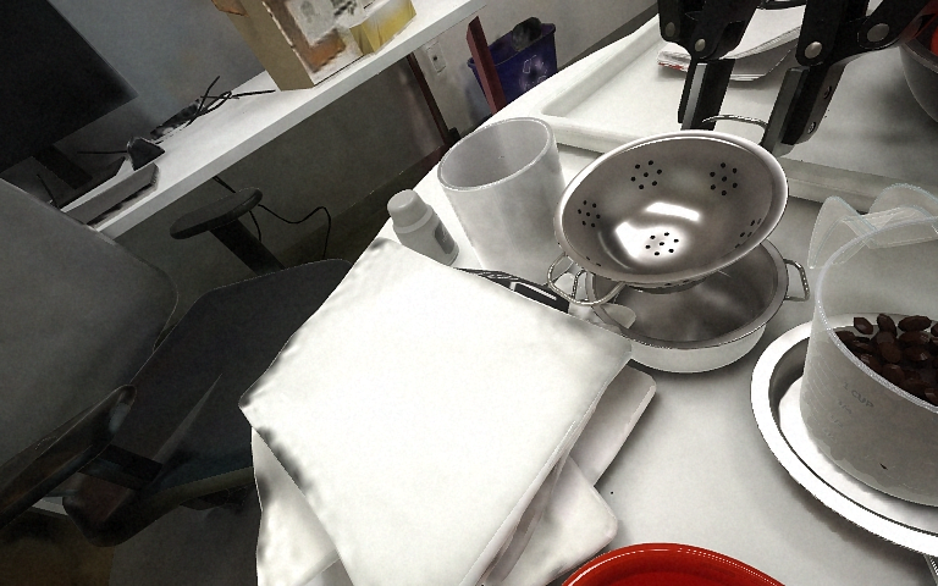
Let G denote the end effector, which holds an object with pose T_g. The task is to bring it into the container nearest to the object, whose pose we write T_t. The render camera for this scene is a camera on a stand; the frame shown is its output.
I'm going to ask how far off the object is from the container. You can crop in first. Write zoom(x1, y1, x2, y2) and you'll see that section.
zoom(470, 80, 820, 430)
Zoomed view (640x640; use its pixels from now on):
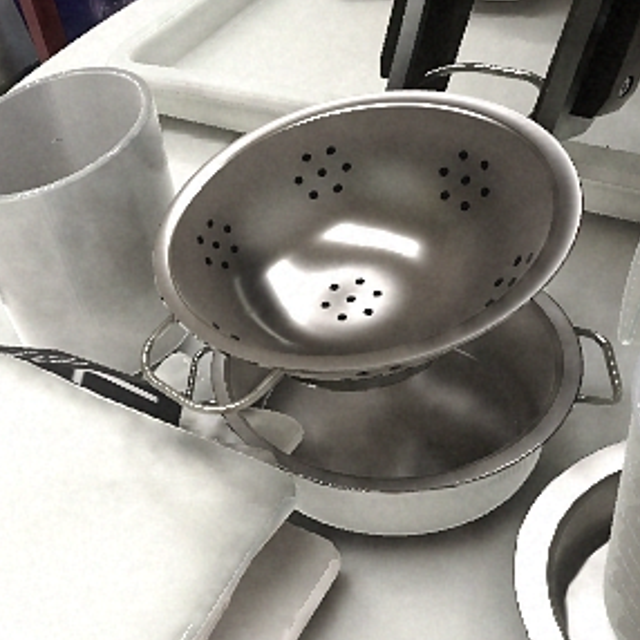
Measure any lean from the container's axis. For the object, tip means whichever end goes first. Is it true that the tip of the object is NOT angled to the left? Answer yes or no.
yes
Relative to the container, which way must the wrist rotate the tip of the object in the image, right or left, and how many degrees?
Left, 3 degrees
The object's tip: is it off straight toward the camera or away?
Away, by 5°.
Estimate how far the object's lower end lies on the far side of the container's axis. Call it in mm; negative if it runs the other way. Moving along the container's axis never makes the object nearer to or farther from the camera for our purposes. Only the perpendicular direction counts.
3.3
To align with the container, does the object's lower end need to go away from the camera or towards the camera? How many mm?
3.3 mm towards
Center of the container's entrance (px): [377, 353]
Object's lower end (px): [352, 314]
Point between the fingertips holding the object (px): [477, 119]
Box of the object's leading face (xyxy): [255, 245, 463, 391]
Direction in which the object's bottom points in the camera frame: [0.43, 0.56, 0.71]
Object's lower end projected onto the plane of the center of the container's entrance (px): [354, 347]
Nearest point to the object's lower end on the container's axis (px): [377, 320]
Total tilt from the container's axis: 6°
